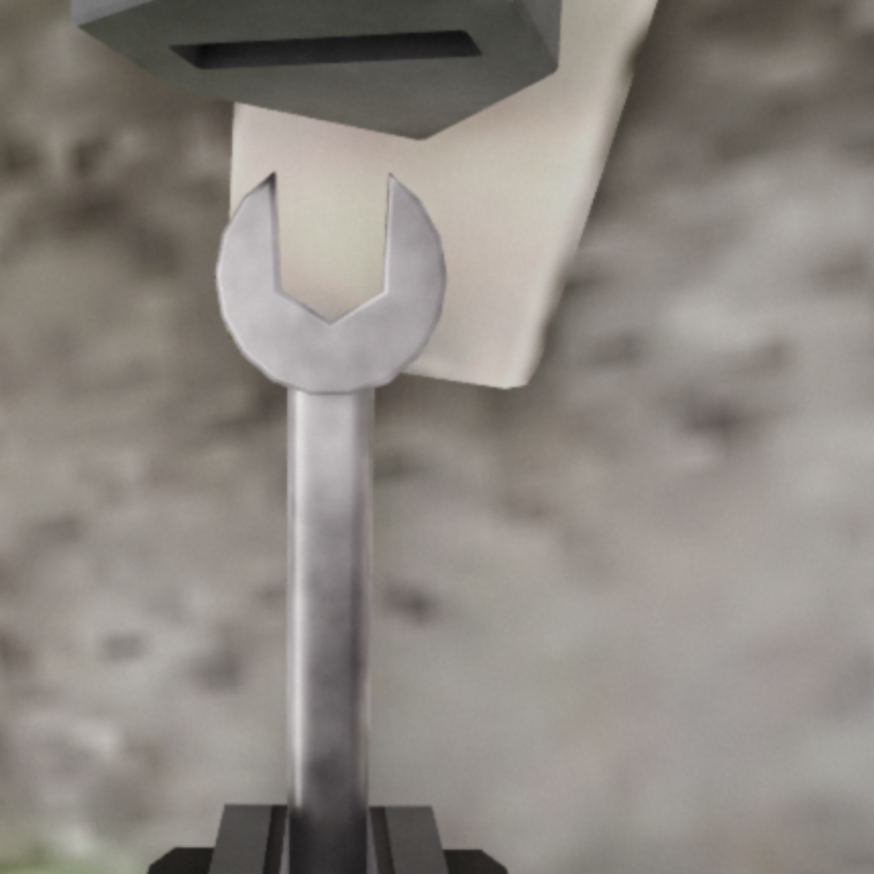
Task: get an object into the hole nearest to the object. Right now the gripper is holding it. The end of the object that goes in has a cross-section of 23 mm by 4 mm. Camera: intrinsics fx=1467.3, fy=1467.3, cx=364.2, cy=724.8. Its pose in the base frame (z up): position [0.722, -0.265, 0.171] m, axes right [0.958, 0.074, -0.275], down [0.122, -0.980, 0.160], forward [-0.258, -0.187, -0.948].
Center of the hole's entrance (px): (324,50)
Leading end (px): (332,173)
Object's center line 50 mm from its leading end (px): (328,674)
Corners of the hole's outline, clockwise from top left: (165,45), (465,29), (484,55), (199,69)
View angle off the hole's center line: 75 deg

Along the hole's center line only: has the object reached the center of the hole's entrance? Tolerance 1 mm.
No
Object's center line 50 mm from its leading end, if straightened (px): (321,677)
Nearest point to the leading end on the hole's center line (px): (323,142)
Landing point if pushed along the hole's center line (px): (334,90)

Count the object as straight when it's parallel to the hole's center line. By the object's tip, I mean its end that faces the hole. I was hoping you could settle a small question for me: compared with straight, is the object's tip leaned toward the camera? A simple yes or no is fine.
Yes

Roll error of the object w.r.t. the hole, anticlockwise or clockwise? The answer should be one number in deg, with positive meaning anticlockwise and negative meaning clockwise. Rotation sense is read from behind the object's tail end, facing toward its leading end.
-16

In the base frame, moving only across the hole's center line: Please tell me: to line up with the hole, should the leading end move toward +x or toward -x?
+x

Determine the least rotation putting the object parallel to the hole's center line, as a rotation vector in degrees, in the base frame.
[-2, 0, 0]

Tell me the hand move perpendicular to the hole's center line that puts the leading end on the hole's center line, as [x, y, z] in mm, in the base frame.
[3.3, 0.2, 13.5]

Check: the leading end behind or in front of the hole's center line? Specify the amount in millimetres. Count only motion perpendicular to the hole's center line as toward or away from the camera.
Behind, 13.9 mm

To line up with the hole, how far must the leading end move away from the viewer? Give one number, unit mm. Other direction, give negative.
-13.9

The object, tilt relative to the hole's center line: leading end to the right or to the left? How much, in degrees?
Left, 1 deg

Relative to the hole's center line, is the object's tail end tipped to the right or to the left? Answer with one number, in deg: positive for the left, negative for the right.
-1
